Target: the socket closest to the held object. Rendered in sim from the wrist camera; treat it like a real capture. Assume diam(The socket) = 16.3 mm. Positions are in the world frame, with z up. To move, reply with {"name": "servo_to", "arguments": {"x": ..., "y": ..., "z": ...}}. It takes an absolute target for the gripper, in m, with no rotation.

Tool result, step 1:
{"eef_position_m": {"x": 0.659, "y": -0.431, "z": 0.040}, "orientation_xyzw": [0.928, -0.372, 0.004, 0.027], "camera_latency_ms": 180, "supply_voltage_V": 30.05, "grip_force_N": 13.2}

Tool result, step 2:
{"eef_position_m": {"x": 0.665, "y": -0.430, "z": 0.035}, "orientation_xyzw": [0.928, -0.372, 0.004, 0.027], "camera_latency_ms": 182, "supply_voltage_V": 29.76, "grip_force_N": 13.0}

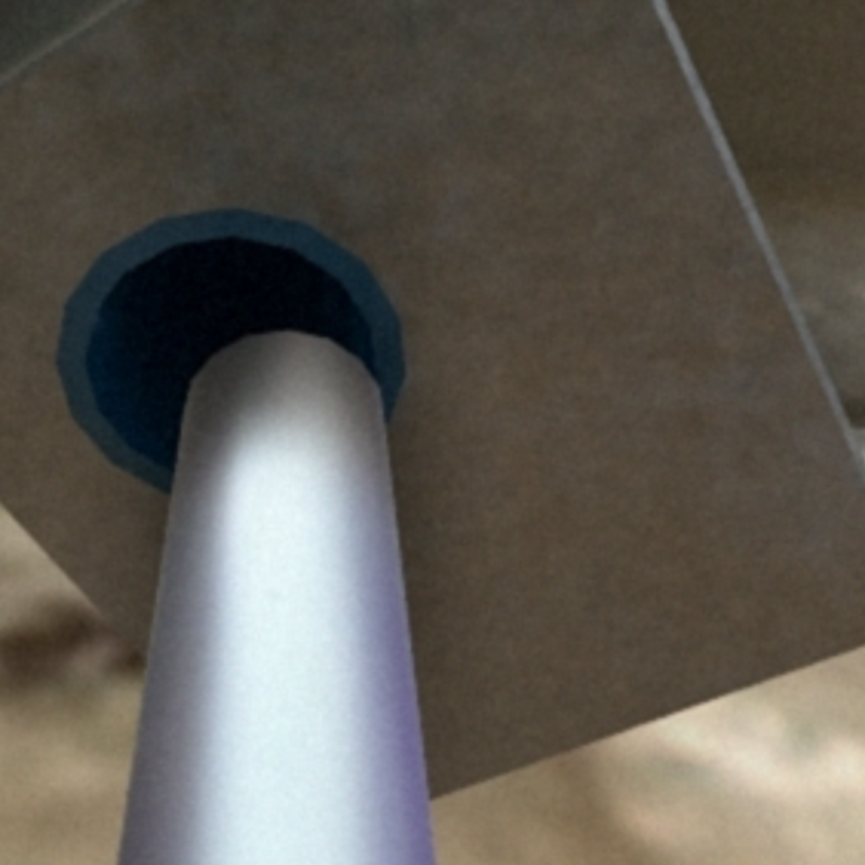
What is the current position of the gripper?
{"x": 0.665, "y": -0.430, "z": 0.035}
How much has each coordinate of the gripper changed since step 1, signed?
{"x": 0.006, "y": 0.001, "z": -0.005}
